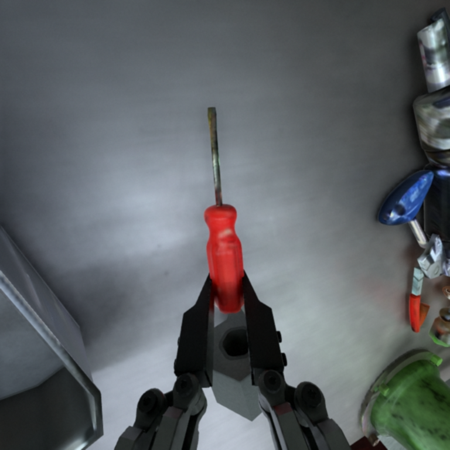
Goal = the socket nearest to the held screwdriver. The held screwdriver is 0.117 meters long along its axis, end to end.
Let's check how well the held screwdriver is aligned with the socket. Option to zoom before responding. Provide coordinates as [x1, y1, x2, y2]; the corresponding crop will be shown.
[130, 180, 340, 390]
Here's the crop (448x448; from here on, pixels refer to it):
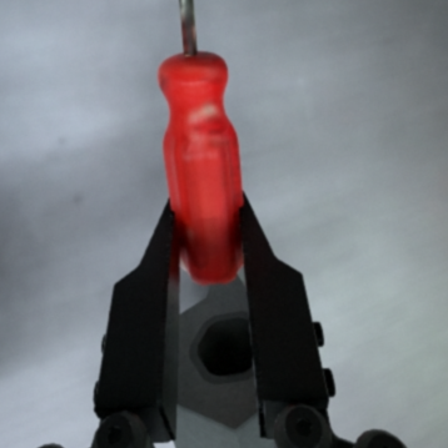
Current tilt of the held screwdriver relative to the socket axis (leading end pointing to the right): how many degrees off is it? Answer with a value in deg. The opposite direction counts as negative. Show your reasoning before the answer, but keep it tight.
Leading end at [214, 269]
50 mm back along its center line: [198, 120]
If it were straight, that would be at [174, 124]
The difference has a component of 24.2 px to the right
At about 3.69 px/mm, that's 24.2 / 3.69 = 6.6 mm
Its rear end leans asin(6.6 / 50) = 8° that way, so its leading end points to the left
So: -8
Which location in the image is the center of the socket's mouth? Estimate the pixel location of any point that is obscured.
[229, 344]
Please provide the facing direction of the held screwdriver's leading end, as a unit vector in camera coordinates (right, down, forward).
[0.10, 0.94, 0.32]
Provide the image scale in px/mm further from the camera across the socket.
2.6
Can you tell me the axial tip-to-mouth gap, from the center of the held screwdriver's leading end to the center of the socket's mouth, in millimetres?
30.8 mm
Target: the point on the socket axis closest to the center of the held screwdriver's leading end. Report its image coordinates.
[209, 271]
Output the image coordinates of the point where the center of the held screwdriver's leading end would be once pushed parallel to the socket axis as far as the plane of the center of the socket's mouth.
[234, 342]
